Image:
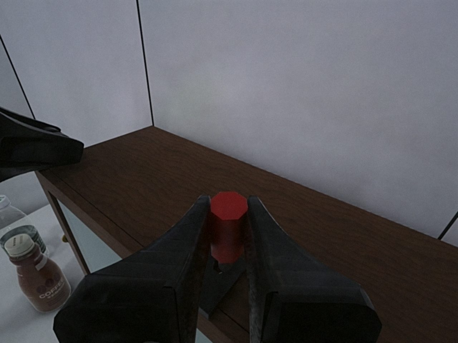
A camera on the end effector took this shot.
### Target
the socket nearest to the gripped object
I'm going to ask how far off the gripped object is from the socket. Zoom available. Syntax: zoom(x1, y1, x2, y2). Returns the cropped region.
zoom(180, 210, 280, 310)
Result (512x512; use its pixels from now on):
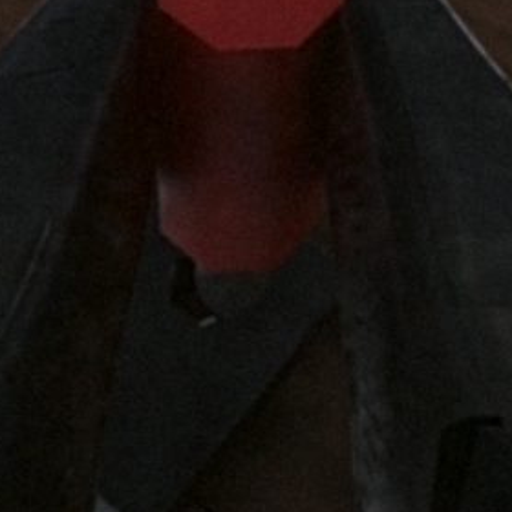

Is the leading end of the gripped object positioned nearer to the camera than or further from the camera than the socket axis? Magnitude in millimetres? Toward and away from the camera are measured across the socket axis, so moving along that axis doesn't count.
Nearer, 4.7 mm

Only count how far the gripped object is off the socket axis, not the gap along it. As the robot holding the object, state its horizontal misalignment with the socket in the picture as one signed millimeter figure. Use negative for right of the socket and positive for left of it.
-2.6 mm

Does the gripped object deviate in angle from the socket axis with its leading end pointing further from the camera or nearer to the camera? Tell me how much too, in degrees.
Further, 8.4 deg

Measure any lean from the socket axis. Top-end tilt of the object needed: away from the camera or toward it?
The top end needs tilting 8.4° away from the camera.
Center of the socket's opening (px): [208, 284]
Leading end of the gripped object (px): [229, 301]
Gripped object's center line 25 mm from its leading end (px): [237, 183]
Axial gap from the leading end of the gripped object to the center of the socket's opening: 3.7 mm
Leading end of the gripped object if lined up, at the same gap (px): [209, 265]
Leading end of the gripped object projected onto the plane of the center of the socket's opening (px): [228, 320]
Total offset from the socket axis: 5.4 mm
